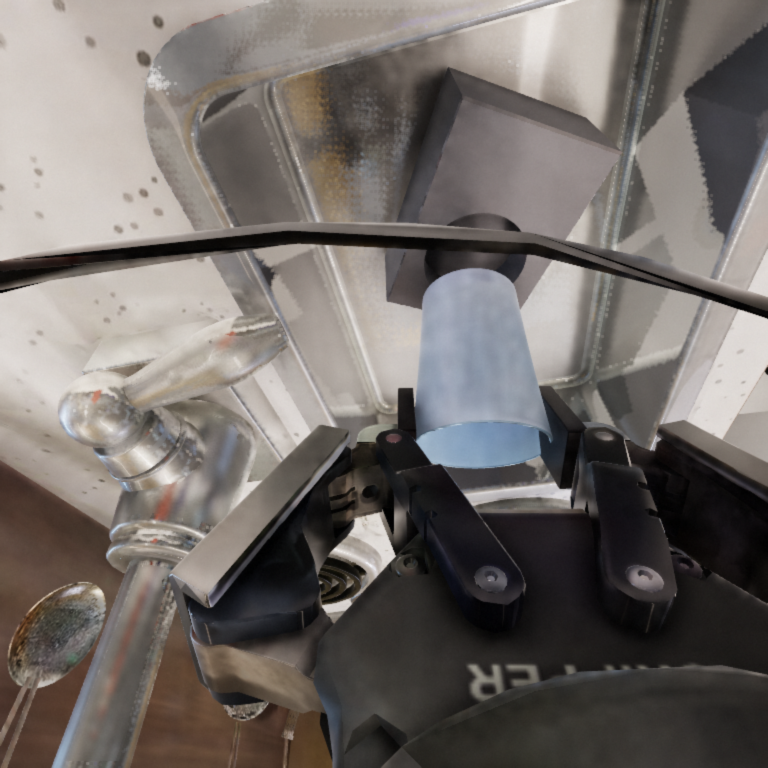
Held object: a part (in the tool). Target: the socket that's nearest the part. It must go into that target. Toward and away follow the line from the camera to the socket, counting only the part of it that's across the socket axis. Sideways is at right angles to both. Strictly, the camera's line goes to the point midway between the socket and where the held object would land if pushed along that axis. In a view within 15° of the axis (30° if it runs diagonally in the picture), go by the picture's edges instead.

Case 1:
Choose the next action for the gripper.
Tilt the part's back end 8 deg right and 13 deg closer to the camera, pivoting on its leading end. Move the part 6.5 mm right and 8.9 mm closer to the camera. Then slide it straight in.
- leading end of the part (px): (468, 298)
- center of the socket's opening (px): (474, 261)
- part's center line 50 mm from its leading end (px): (477, 405)
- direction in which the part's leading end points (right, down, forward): [0.03, -0.88, 0.47]
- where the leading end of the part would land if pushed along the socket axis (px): (464, 283)
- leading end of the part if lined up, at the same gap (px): (479, 276)
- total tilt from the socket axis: 15 deg
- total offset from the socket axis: 11.0 mm
